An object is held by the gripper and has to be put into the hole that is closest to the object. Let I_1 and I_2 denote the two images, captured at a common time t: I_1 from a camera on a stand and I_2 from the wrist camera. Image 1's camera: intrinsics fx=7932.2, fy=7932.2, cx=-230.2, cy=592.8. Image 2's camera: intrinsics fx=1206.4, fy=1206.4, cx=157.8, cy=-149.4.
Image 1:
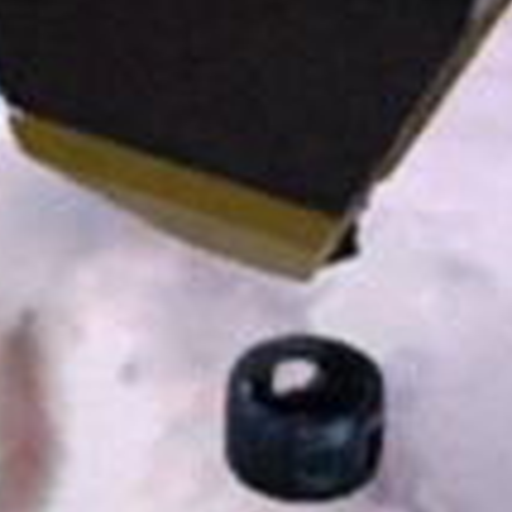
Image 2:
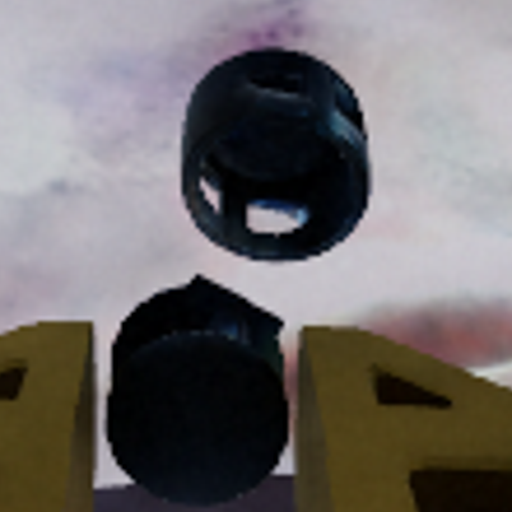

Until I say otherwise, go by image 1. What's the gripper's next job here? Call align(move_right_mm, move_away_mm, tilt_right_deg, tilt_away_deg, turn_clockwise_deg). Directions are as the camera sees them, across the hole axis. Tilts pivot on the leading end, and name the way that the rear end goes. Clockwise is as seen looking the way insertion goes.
align(2.3, -7.5, -11, 7, 0)
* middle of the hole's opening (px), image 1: (306, 379)
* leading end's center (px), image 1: (293, 224)
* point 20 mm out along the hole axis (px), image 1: (317, 222)
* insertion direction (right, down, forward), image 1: [-0.01, 0.78, 0.63]
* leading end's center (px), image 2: (196, 362)
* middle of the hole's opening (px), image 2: (275, 191)
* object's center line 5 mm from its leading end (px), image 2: (197, 403)
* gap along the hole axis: 14.0 mm
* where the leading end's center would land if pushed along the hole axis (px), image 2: (202, 235)
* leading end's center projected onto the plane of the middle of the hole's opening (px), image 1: (286, 334)
